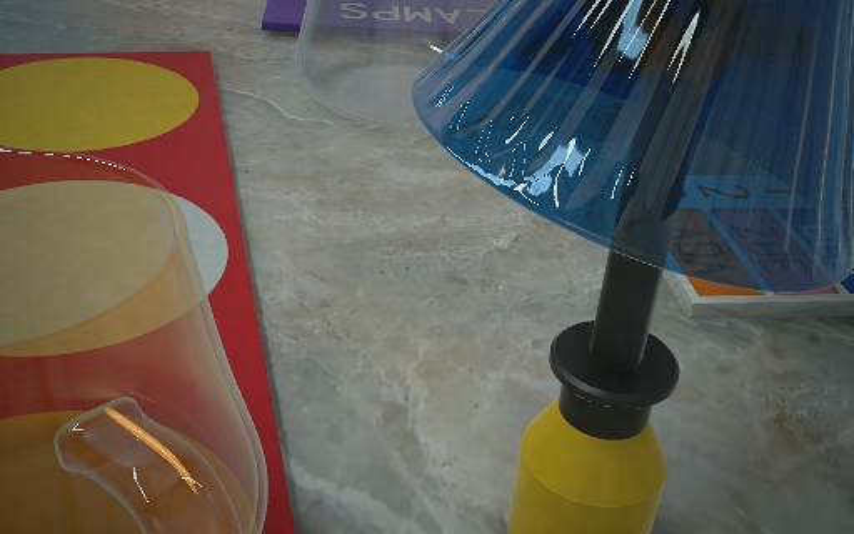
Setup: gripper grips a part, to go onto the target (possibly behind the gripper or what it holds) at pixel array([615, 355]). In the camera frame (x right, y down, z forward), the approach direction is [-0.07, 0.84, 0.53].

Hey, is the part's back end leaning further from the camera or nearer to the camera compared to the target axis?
Further
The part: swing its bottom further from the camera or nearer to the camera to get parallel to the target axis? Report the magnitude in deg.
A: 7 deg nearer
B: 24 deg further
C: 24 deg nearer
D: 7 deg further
D
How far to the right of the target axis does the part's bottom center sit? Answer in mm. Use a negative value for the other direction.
-5.6
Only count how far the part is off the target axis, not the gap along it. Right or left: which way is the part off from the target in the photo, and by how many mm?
Left, 5.6 mm
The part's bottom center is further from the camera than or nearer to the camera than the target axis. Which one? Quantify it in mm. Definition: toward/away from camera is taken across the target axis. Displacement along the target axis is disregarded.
Further, 9.2 mm
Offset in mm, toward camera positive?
-9.2 mm
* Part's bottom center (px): (629, 163)
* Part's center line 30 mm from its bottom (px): (690, 28)
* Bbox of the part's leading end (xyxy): [409, 65, 851, 294]
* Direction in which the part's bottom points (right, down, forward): [-0.31, 0.83, 0.46]
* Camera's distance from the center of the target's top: 22.6 cm
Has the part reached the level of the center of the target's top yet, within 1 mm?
No
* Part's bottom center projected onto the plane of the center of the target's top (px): (595, 327)
